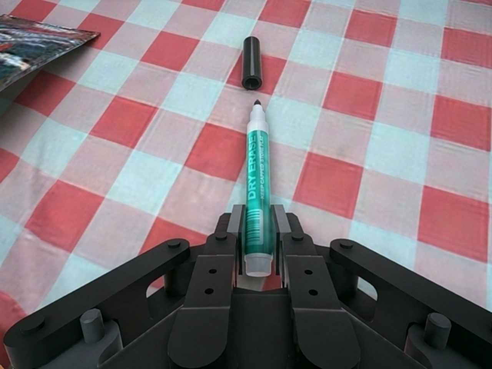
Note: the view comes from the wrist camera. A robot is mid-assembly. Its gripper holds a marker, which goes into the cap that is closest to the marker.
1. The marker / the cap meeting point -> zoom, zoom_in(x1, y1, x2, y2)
zoom_in(210, 40, 310, 140)
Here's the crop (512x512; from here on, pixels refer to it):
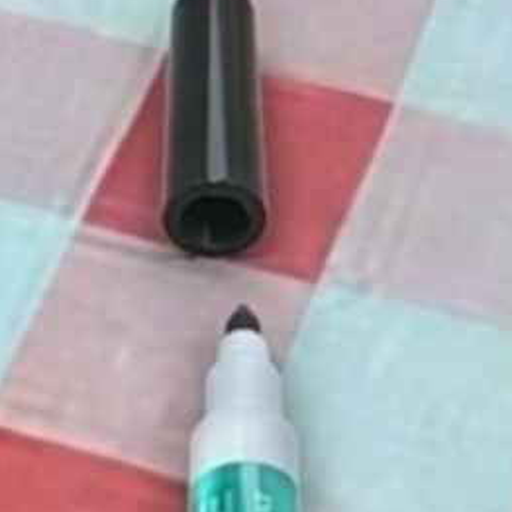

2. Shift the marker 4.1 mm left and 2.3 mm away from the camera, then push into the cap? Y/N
No. Tilt the marker's rear end 7.3 degrees away from the camera, pivoting on its leading end. Then make that move, and guide it straight in.

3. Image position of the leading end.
(242, 306)

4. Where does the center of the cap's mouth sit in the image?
(214, 221)

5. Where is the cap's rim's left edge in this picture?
(179, 222)

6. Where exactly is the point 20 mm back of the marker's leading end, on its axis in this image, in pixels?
(243, 408)

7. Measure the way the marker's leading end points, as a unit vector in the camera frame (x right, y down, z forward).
[0.02, -0.86, 0.50]

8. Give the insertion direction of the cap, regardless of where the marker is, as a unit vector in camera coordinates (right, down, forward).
[0.00, -0.92, 0.39]

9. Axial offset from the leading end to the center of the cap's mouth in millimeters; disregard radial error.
18.4 mm

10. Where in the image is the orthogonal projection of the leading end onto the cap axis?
(215, 317)

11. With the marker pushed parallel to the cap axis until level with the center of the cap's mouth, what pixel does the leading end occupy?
(241, 210)

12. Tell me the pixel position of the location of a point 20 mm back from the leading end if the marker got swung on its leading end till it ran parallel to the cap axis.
(244, 419)
